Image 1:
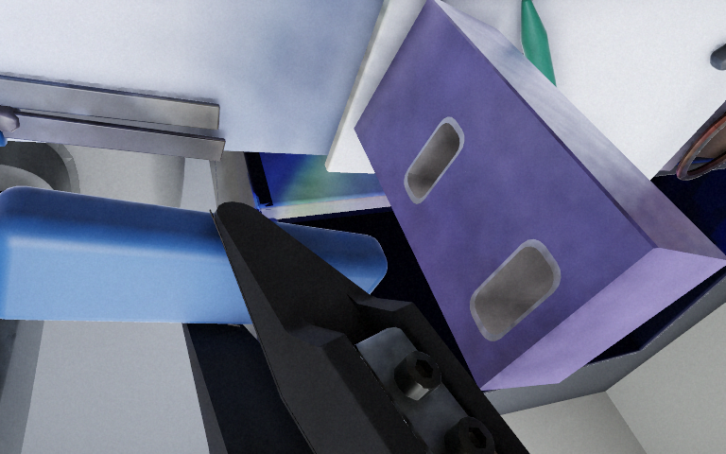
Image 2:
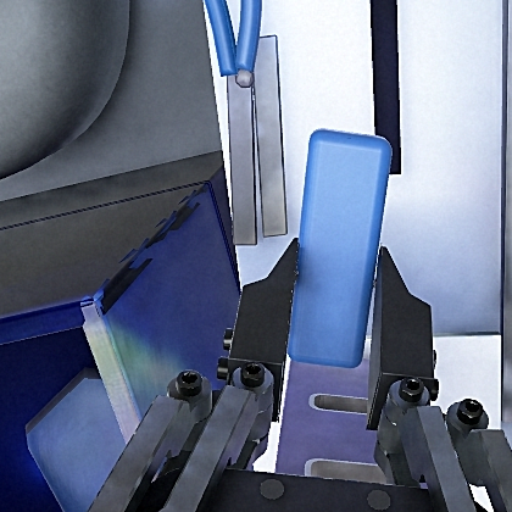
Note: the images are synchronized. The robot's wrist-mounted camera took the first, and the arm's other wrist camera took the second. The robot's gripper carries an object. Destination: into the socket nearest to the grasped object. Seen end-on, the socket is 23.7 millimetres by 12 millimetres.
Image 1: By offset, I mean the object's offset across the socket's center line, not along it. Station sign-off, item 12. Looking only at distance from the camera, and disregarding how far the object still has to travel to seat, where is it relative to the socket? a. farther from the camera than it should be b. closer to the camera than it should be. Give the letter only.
a

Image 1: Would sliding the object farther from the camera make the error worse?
Yes

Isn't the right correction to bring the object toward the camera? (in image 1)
Yes
